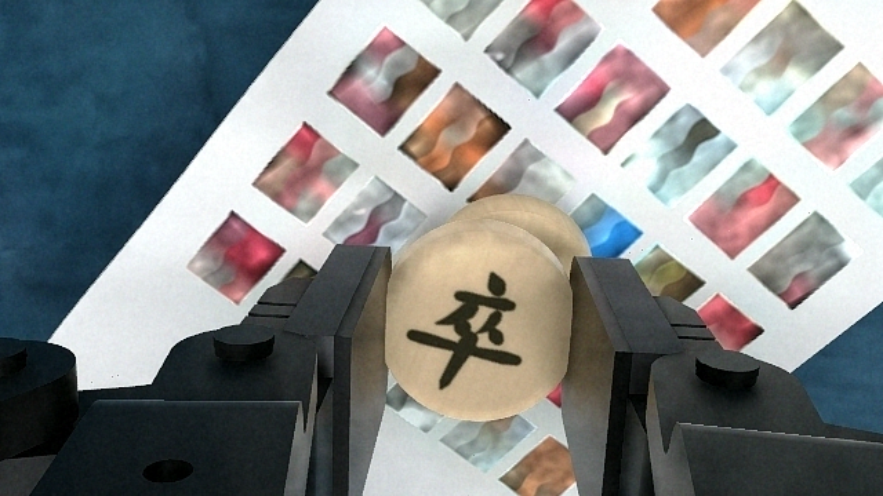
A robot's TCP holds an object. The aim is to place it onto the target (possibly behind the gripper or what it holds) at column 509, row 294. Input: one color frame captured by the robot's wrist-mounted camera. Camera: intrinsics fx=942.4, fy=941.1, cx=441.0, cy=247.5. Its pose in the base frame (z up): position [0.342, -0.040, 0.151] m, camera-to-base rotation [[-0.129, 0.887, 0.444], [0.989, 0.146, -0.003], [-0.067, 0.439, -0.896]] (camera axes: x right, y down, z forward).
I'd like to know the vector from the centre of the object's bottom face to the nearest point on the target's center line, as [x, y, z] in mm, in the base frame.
[3.6, 4.9, 0.0]
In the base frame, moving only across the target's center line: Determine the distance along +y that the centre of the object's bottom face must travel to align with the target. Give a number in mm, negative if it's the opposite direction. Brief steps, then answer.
Move right ≈ 4.4 mm, along [-0.12, 0.99, 0.00]
Move farther from the camera ≈ 4.2 mm, along [0.99, 0.12, 0.00]
y: 4.4 × 0.99 + 4.2 × 0.12 = 4.9 mm
Final answer: 4.9
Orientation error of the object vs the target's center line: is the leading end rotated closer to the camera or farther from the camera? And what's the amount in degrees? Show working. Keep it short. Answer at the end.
If it were straight, the object would be seen about 30° from end-on
It's seen about 20° from end-on
Its back end leans 30 - 20 = 10° closer to the camera, so its leading end points farther from the camera
Final answer: Farther, 10°
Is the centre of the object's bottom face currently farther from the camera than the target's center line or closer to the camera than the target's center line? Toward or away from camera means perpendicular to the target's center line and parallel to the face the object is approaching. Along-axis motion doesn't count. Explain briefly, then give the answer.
Leading end at [478, 307], target at [509, 294]
Gap along the axis ≈ 11.4 mm
Pushed straight on, it lands at [480, 268]
Its miss has a component of 25.4 px closer to the camera
Scale that way ≈ 6.0 px/mm
Offset = 25.4 / 6.0 = 4.2 mm
Final answer: Closer
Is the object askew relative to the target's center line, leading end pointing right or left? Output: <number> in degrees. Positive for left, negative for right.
1
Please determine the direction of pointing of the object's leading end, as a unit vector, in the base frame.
[0.18, 0.00, -0.98]
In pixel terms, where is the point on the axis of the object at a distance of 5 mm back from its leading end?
[477, 319]
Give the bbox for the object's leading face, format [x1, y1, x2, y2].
[385, 216, 572, 392]
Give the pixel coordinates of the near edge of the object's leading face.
[480, 216]
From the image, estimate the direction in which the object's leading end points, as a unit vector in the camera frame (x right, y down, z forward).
[0.04, -0.28, 0.96]
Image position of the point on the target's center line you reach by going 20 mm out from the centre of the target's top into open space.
[509, 370]
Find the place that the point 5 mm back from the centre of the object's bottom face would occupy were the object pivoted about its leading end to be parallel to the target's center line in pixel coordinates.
[476, 326]
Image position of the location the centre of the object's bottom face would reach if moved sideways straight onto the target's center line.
[509, 335]
